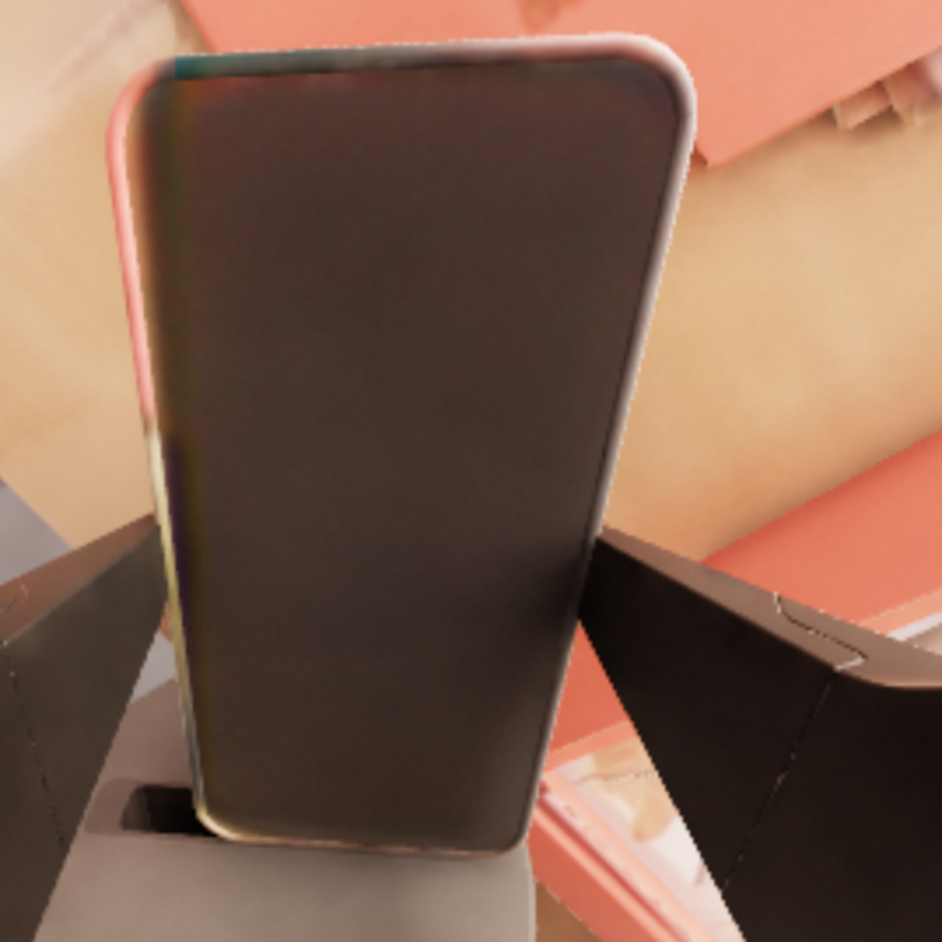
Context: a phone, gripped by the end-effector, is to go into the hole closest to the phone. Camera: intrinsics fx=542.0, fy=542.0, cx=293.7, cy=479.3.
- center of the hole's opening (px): (276, 816)
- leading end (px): (356, 832)
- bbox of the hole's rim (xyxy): [116, 784, 438, 854]
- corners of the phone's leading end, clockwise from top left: (229, 804), (487, 821), (497, 864), (221, 844)
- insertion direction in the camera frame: [0.03, 0.91, 0.41]
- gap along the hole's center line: 0.4 mm
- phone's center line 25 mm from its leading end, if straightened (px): (358, 763)
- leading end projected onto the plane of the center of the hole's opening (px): (356, 833)
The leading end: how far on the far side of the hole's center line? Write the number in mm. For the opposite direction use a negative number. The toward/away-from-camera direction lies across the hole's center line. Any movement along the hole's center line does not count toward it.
-4.5
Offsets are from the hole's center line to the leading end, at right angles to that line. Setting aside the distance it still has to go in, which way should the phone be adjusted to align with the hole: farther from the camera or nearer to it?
Farther
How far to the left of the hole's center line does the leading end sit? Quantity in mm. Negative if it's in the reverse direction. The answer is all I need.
-20.6
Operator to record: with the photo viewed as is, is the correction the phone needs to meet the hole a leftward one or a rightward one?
Leftward
